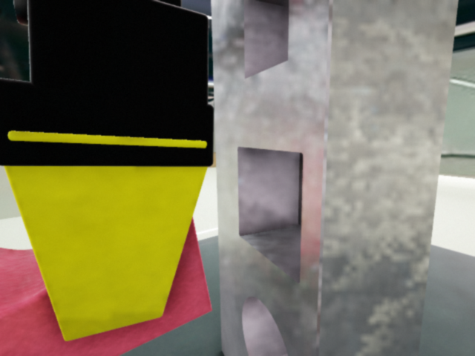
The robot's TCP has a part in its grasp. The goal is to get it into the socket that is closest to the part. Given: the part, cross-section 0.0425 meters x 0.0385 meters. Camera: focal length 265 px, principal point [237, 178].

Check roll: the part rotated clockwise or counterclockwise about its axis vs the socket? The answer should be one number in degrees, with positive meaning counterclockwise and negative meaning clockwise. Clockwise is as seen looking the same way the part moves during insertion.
5
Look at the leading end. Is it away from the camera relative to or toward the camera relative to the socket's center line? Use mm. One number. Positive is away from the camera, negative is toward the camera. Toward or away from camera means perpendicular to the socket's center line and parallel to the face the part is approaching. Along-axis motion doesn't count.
-0.8
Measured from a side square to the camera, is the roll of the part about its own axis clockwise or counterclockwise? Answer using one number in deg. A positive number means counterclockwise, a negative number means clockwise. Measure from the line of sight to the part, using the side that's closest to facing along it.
-16
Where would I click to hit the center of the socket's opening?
[263, 204]
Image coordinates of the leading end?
[177, 225]
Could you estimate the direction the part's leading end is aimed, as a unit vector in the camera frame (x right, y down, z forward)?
[0.87, -0.22, 0.44]
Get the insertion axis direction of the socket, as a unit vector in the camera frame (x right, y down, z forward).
[0.91, -0.09, 0.41]
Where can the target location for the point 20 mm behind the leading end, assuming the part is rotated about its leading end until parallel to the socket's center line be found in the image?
[108, 235]
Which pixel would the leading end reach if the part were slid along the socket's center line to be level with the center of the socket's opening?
[265, 211]
